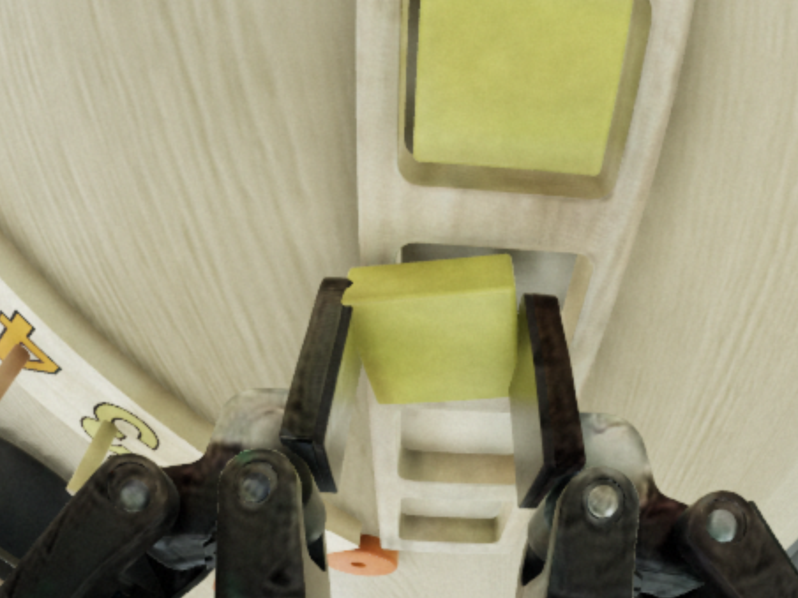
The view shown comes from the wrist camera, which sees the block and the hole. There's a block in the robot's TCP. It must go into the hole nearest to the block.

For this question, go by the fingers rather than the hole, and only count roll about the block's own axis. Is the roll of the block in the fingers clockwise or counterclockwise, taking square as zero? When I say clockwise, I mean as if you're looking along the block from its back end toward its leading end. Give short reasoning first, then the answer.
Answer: Across its leading end, its midline runs from x=366, y=322 to x=514, y=310
Square in the fingers, that would run from x=364, y=311 to x=513, y=321
So it's rolled about 12° counterclockwise
Answer: Counterclockwise
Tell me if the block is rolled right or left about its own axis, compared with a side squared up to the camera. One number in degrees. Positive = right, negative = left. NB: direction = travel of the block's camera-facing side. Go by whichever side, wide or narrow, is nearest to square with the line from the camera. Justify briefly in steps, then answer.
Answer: Across its leading end, its midline runs from x=366, y=322 to x=514, y=310
Square to the camera, that would run from x=364, y=313 to x=514, y=320
So it's rolled about 10° left
Answer: -10
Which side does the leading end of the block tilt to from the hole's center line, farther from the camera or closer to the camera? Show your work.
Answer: If it were straight, the block would be seen about 42° from end-on
It's seen about 45° from end-on
Its back end leans 45 - 42 = 3° farther from the camera, so its leading end points closer to the camera
Answer: Closer
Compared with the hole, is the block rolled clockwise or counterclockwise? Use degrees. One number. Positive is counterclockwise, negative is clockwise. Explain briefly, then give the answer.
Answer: Across its leading end, its midline runs from x=366, y=322 to x=514, y=310
Matched to the hole, that would run from x=364, y=311 to x=513, y=321
So it's rolled about 12° counterclockwise
Answer: 12
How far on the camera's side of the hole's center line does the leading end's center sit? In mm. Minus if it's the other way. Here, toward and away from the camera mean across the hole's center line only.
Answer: 2.8
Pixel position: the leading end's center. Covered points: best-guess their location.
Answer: x=439, y=317
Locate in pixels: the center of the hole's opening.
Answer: x=487, y=323
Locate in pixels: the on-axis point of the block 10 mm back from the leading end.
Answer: x=437, y=353
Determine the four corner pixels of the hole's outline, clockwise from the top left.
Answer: x=396, y=241, x=598, y=255, x=557, y=384, x=394, y=376
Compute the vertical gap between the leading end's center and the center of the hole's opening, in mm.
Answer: 1.0 mm
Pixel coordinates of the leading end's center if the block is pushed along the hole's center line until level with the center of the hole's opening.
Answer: x=439, y=314
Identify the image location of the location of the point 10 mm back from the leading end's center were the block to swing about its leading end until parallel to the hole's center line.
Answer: x=437, y=351
